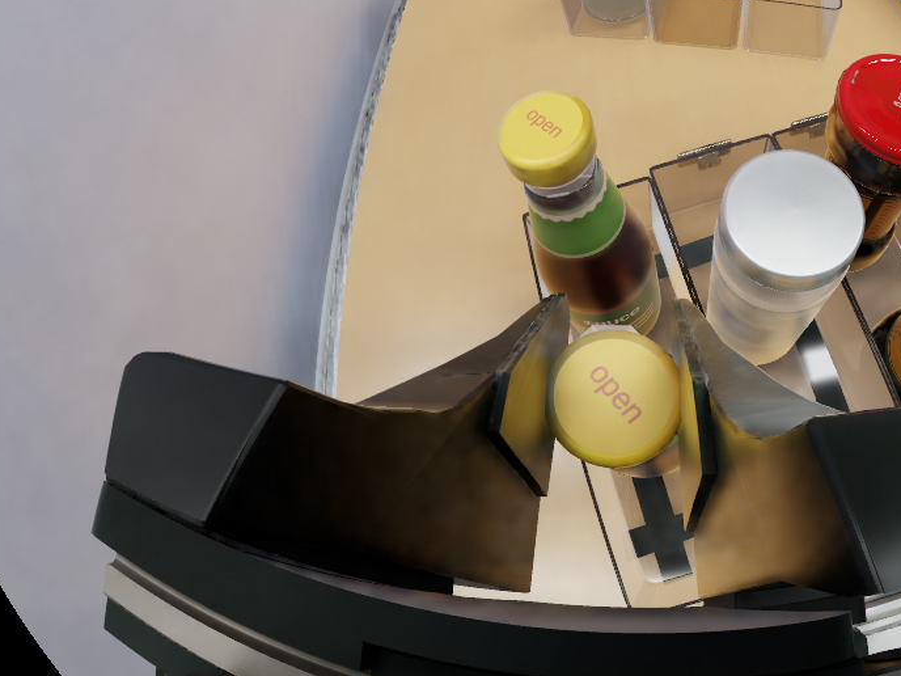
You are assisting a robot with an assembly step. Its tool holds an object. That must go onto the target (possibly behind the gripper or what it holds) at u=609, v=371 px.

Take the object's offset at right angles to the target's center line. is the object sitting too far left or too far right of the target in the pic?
too far right
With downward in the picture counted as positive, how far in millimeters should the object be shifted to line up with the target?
-9 mm
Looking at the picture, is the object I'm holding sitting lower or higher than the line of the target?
lower
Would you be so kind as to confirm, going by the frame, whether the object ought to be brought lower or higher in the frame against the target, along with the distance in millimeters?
Higher, 9 mm
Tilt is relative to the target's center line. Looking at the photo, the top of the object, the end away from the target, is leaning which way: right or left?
right
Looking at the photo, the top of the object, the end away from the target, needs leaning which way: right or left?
left
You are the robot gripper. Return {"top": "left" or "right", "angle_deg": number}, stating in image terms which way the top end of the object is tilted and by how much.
{"top": "right", "angle_deg": 5.1}
